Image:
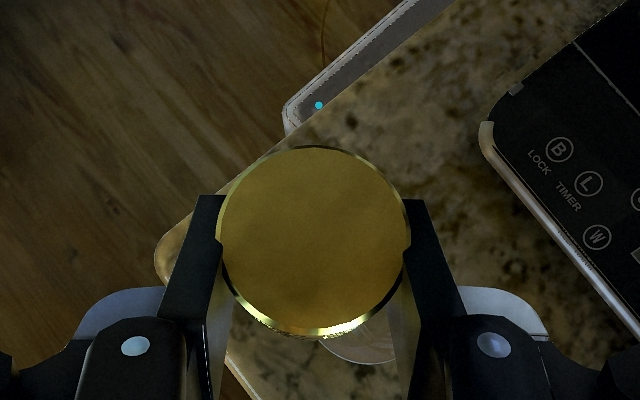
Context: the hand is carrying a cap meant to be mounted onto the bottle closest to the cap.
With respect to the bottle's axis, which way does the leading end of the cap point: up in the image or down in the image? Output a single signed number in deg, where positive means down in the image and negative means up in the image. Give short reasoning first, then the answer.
Leading end at [312, 255]
10 mm back along its center line: [312, 244]
If it were straight, that would be at [311, 250]
The difference has a component of 6.4 px up in the image
At about 5.28 px/mm, that's 6.4 / 5.28 = 1.2 mm
Its tail end leans asin(1.2 / 10) = 7° that way, so its leading end points down in the image
Answer: 7

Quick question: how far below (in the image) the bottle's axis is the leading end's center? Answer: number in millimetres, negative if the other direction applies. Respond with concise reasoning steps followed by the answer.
Leading end at [312, 255], bottle at [397, 293]
Gap along the axis ≈ 32.7 mm
Pushed straight on, it lands at [312, 265]
Its miss has a component of 28.2 px up in the image
Scale that way ≈ 3.74 px/mm
Offset = 28.2 / 3.74 = 7.5 mm
Answer: -7.5

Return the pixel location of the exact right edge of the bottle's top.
[457, 293]

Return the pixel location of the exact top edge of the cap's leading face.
[312, 177]

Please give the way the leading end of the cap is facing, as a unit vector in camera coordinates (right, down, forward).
[-0.03, 0.31, 0.95]

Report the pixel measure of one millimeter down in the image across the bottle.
3.8
